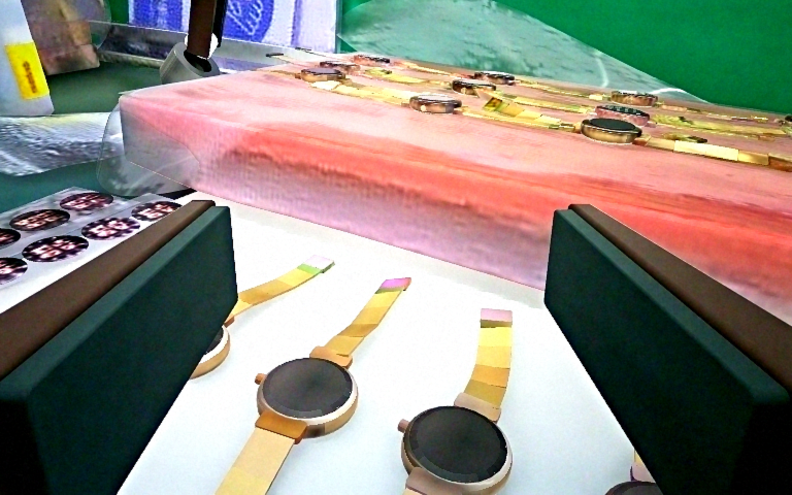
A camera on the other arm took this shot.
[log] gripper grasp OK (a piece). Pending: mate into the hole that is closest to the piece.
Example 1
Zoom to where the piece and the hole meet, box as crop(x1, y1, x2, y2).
crop(150, 0, 260, 110)
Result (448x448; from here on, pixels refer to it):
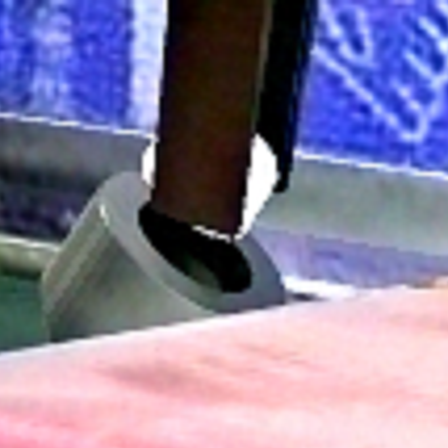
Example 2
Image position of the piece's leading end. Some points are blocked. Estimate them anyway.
(194, 195)
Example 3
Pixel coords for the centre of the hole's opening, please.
(196, 246)
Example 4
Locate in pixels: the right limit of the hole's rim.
(251, 286)
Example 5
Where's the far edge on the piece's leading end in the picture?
(208, 175)
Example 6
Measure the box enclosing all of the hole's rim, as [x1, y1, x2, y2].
[137, 200, 252, 293]
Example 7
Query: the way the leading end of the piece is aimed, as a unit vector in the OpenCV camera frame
[-0.69, 0.56, 0.46]
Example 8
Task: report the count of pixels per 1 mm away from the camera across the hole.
1.9
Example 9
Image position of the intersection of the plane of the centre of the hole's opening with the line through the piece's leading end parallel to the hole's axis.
(172, 228)
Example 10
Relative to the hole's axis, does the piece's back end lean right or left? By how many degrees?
1° right
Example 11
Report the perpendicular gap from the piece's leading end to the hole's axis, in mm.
6.8
